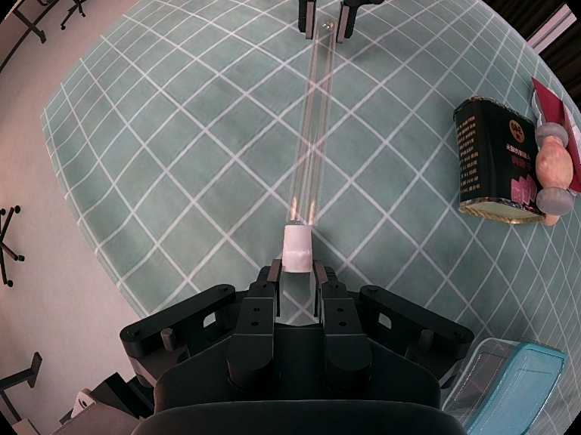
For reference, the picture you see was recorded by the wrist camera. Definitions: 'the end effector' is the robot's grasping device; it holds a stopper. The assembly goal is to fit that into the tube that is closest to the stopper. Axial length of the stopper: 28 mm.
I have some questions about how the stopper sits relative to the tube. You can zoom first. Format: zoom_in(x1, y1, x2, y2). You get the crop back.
zoom_in(270, 200, 370, 300)
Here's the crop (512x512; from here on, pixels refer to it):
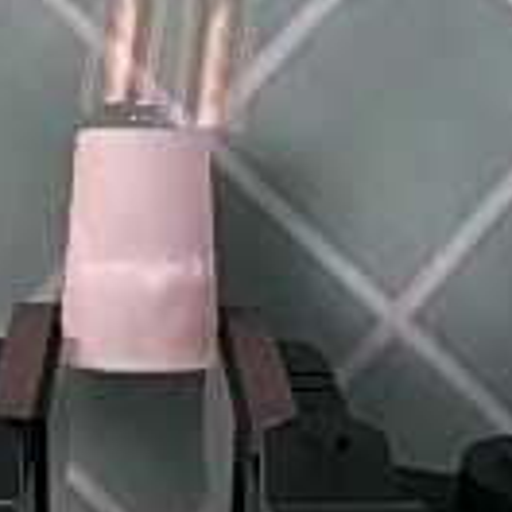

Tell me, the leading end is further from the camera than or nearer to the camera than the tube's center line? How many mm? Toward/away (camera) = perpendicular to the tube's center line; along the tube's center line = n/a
Unclear from this view: somewhere between 4.0 mm nearer and 19.0 mm further. A closer look or another angle would help.

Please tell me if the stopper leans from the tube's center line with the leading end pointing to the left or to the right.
left

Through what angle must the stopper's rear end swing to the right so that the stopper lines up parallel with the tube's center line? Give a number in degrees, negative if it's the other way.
-7

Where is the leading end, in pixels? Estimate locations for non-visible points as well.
(142, 131)

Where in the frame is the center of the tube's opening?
(160, 118)

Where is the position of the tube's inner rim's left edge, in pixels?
(86, 108)

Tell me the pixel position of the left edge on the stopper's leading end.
(77, 130)

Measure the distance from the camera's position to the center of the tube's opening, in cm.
14.9 cm

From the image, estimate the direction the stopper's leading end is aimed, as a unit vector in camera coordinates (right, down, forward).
[0.02, -1.00, 0.09]

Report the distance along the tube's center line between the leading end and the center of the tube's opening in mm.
1.8 mm

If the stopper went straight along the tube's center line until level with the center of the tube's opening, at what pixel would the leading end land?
(144, 116)

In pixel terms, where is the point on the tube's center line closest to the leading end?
(158, 133)
